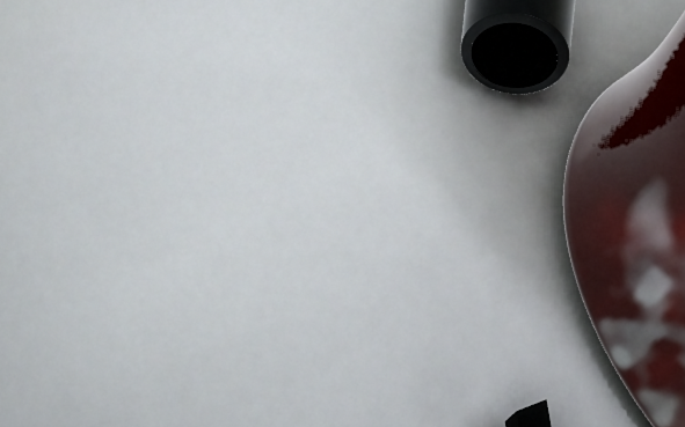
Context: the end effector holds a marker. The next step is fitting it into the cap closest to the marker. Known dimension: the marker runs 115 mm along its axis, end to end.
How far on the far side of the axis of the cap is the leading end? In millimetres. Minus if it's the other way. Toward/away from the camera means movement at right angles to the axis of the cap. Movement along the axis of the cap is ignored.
2
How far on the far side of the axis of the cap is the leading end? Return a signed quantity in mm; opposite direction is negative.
2
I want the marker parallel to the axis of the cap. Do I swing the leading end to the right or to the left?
right
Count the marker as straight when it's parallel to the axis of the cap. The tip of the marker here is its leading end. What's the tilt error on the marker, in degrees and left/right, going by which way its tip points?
12° left
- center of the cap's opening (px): [513, 55]
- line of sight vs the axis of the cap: 41°
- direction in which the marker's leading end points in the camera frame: [-0.01, -0.69, 0.73]
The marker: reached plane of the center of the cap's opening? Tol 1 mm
no
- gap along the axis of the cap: 55 mm
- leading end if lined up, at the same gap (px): [476, 383]
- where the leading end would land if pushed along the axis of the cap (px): [550, 69]
